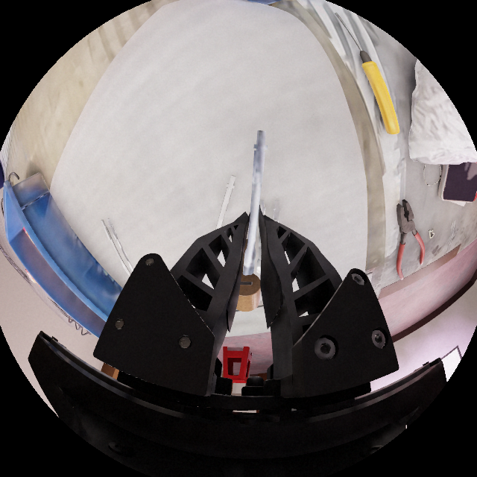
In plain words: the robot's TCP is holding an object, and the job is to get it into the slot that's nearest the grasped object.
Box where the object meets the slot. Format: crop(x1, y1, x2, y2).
crop(190, 220, 290, 320)
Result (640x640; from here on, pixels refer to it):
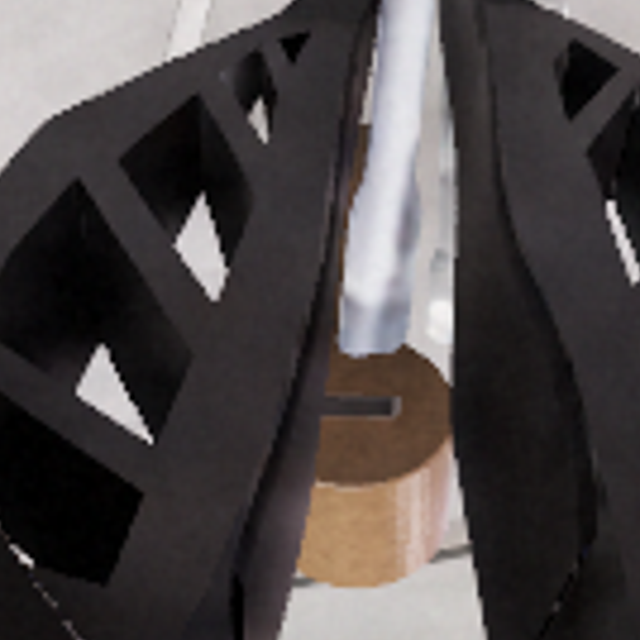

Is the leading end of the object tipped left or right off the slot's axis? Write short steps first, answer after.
Leading end at (371, 352)
30 mm back along its center line: (396, 118)
If it were straight, that would be at (367, 136)
The difference has a component of 30.2 px right
At about 10.37 px/mm, that's 30.2 / 10.37 = 2.9 mm
Its back end leans asin(2.9 / 30) = 6° that way, so its leading end points left
=> left

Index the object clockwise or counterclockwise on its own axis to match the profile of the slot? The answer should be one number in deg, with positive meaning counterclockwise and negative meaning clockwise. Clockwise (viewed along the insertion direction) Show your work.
Across its leading end, its midline runs from (337, 355) to (405, 348)
Matched to the slot, that would run from (337, 349) to (406, 354)
So it's rolled about 15° counterclockwise
=> -15

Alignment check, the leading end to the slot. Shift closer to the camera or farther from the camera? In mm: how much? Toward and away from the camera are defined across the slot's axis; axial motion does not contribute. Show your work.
Leading end at (371, 352), slot at (354, 406)
Gap along the axis ≈ 13.1 mm
Pushed straight in, it lands at (372, 425)
Its miss has a component of 19.4 px closer to the camera
Scale that way ≈ 6.29 px/mm
Offset = 19.4 / 6.29 = 3.1 mm
=> farther, 3.1 mm

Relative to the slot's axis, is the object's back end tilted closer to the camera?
no

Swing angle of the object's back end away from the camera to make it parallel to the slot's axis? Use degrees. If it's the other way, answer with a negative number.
-6

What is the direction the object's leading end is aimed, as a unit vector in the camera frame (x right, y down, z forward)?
[-0.05, 0.87, 0.49]

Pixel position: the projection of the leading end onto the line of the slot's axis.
(352, 332)
